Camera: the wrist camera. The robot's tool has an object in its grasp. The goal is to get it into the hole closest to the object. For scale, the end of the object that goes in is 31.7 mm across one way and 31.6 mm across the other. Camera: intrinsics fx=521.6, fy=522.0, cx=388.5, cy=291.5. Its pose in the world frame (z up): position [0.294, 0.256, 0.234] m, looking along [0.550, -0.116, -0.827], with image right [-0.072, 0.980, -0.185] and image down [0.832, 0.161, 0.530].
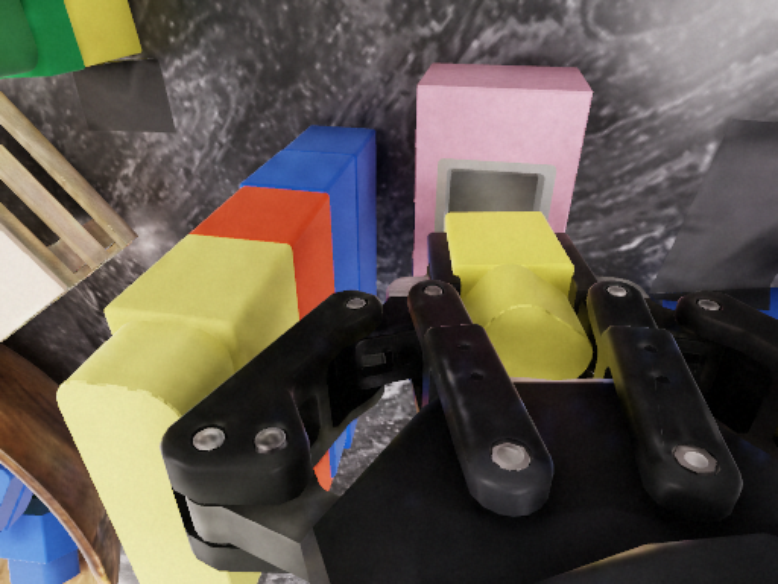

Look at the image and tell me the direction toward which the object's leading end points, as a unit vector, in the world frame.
[0.05, -0.15, -0.99]
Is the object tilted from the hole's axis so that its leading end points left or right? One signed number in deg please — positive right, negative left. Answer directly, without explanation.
-9
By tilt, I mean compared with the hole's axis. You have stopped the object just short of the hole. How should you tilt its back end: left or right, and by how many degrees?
Left, 9°
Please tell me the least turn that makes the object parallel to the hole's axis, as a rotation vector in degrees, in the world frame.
[9, 3, 0]
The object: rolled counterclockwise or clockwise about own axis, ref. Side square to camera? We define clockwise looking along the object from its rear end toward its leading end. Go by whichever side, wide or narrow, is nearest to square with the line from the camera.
Clockwise
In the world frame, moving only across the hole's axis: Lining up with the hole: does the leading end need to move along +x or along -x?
-x
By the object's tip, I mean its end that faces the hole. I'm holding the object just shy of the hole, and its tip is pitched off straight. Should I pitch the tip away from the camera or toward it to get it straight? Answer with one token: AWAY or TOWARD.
TOWARD
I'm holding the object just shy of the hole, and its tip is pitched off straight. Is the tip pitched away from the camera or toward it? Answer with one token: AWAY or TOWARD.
AWAY
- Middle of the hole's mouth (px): (490, 215)
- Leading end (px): (490, 255)
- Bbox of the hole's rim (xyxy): [441, 167, 545, 260]
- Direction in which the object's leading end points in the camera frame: [0.03, -0.50, 0.86]
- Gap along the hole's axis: 30 mm
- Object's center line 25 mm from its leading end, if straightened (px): (488, 295)
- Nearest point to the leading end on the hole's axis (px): (488, 251)
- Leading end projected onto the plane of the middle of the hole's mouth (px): (492, 219)
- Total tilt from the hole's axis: 9°
